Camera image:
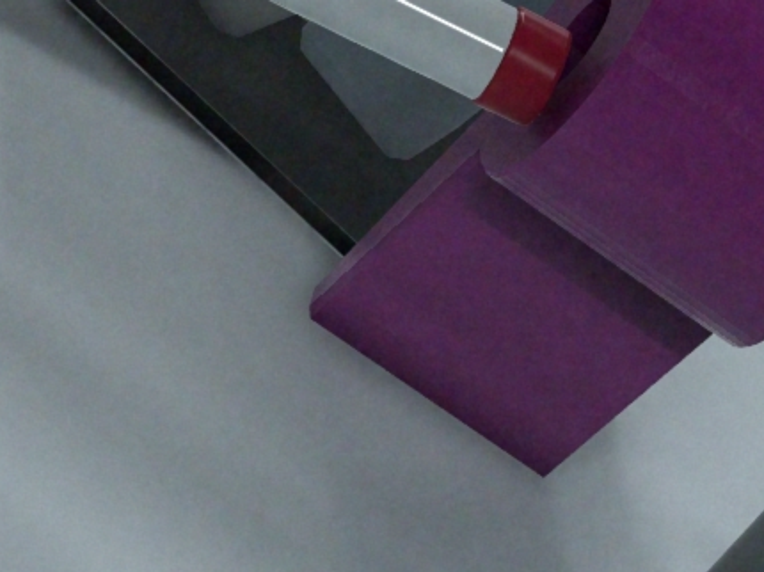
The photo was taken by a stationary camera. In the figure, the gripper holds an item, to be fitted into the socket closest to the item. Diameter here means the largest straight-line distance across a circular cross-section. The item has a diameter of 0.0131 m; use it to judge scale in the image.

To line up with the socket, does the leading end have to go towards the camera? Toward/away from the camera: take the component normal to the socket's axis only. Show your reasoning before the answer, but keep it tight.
Leading end at (548, 79), socket at (575, 41)
Gap along the axis ≈ 1.9 mm
Pushed straight in, it lands at (560, 88)
Its miss has a component of 15.2 px towards the camera
Scale that way ≈ 2.21 px/mm
Offset = 15.2 / 2.21 = 6.9 mm
Answer: No

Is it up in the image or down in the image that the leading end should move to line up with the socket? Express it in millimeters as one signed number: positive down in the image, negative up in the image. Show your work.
Leading end at (548, 79), socket at (575, 41)
Gap along the axis ≈ 1.9 mm
Pushed straight in, it lands at (560, 88)
Its miss has a component of 46.9 px down in the image
Scale that way ≈ 8.12 px/mm
Offset = 46.9 / 8.12 = 5.8 mm
Answer: -5.8

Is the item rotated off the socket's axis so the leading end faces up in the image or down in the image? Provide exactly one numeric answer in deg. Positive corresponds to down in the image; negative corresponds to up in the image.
-10

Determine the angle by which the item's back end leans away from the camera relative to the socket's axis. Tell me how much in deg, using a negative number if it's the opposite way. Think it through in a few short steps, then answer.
If it were straight, the item would be seen about 74° from end-on
It's seen about 79° from end-on
Its back end leans 79 - 74 = 5° away from the camera, so its leading end points towards the camera
Answer: 5
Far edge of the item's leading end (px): (540, 73)
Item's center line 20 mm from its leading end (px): (402, 9)
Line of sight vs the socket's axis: 74 degrees
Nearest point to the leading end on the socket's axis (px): (563, 32)
